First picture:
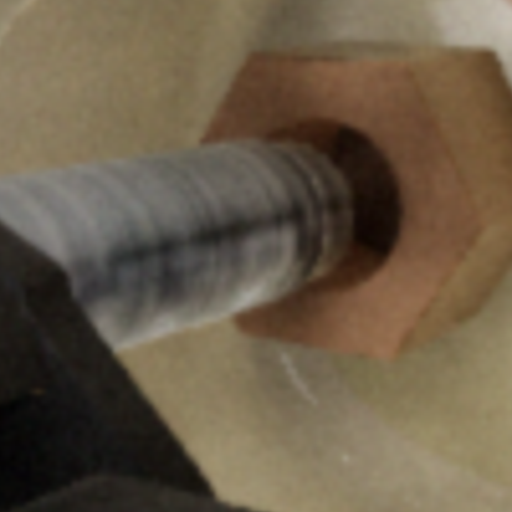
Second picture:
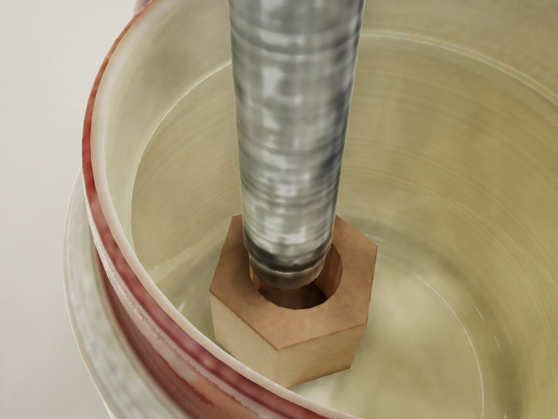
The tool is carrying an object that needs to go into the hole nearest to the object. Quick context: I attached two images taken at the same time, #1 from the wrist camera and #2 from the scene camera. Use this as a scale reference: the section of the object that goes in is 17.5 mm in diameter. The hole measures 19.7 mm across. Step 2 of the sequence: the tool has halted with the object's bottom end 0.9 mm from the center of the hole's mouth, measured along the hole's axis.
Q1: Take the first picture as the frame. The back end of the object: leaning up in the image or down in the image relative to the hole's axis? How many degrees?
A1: up, 2°
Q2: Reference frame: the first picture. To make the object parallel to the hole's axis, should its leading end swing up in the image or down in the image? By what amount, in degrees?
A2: up, 2°
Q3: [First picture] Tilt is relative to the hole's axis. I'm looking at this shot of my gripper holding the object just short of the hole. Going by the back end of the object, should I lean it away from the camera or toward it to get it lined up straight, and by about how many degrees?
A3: Toward the camera, 2°
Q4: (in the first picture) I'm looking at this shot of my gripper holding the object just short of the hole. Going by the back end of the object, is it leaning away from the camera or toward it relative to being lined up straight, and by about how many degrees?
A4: Away from the camera, 2°
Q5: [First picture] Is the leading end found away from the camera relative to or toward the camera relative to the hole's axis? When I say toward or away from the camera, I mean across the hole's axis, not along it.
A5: away
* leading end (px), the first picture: [296, 210]
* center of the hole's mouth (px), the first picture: [317, 205]
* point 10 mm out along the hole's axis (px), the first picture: [275, 218]
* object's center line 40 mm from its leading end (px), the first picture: [79, 261]
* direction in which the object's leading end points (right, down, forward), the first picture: [0.64, -0.11, 0.76]
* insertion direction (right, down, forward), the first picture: [0.60, -0.13, 0.79]
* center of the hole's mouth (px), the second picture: [296, 266]
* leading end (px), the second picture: [286, 260]
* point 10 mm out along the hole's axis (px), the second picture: [299, 241]
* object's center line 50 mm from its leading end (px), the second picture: [293, 74]
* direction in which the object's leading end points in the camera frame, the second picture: [-0.01, 0.60, 0.80]
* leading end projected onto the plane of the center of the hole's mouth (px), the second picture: [286, 262]
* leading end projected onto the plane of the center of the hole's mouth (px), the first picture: [299, 209]
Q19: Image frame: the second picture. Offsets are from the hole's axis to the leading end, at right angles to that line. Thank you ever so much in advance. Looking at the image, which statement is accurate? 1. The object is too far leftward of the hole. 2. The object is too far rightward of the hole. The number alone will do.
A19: 1
